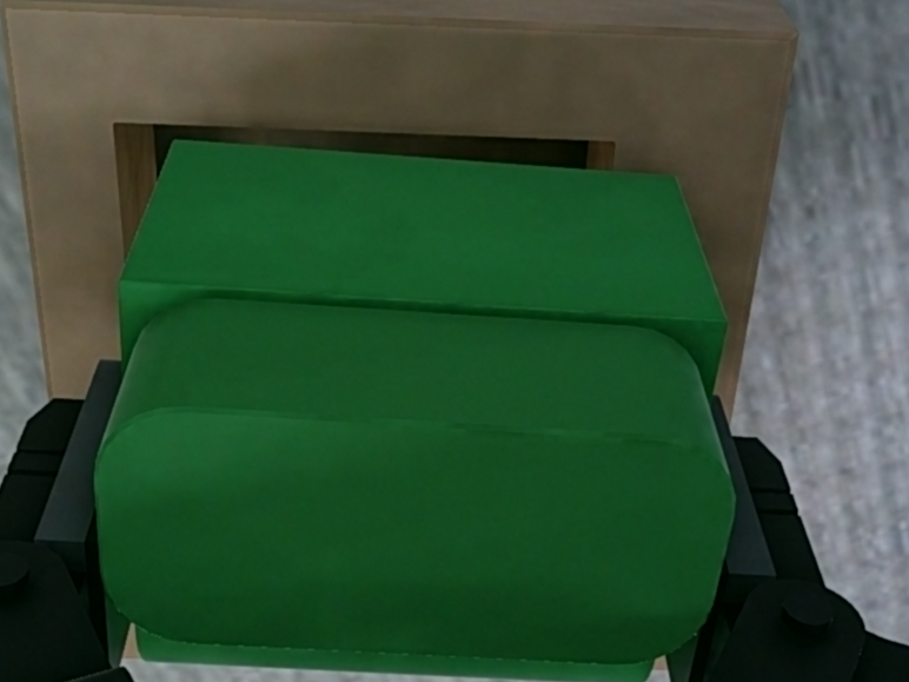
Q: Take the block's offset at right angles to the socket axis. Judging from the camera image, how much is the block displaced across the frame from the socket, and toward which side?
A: 6.8 mm toward the right

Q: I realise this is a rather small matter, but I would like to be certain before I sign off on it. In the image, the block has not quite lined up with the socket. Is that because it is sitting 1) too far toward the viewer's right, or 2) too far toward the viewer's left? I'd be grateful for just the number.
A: 1

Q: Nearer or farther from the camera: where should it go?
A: farther

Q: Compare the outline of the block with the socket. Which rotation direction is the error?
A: Clockwise

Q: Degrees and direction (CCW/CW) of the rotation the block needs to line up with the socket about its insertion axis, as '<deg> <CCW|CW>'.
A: 2.2 CCW

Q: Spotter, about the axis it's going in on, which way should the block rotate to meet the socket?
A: Counterclockwise
